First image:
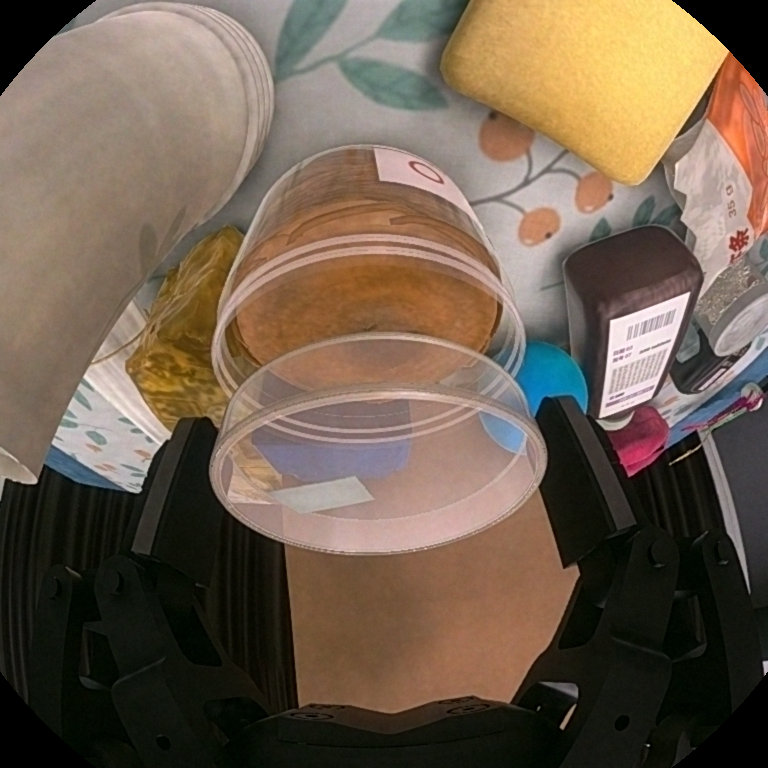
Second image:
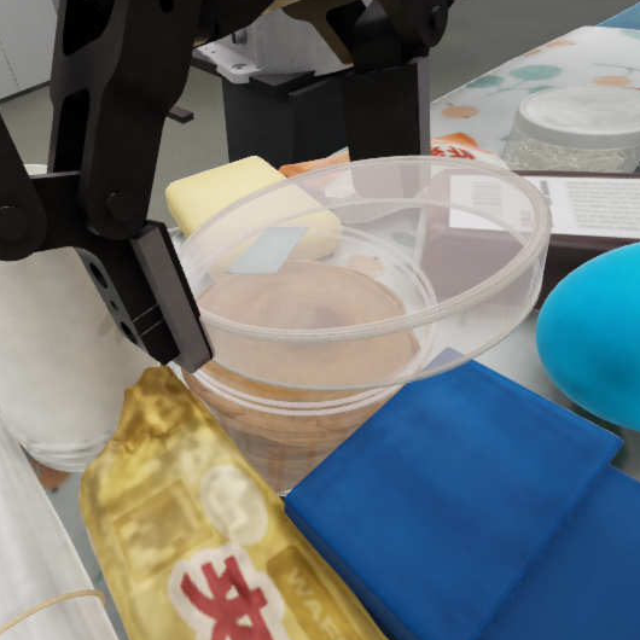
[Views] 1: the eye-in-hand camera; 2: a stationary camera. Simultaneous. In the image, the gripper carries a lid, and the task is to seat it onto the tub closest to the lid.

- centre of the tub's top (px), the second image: (291, 295)
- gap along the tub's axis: 15.9 mm

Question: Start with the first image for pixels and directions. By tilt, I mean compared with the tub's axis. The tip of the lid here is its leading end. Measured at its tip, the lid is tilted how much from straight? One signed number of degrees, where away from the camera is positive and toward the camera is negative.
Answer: +14°
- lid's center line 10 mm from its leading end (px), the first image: (379, 492)
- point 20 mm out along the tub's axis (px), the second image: (293, 243)
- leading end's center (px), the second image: (334, 275)
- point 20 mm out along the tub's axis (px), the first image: (375, 457)
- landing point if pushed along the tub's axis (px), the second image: (329, 315)
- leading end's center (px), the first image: (378, 460)
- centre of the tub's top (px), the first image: (370, 383)
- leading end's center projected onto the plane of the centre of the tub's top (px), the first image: (374, 408)

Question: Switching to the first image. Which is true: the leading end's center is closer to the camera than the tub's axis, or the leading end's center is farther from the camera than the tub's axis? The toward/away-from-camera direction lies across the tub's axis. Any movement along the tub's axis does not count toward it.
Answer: farther

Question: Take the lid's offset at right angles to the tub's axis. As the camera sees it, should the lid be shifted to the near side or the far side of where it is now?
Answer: the near side

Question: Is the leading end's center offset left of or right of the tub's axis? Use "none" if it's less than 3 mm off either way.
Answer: none
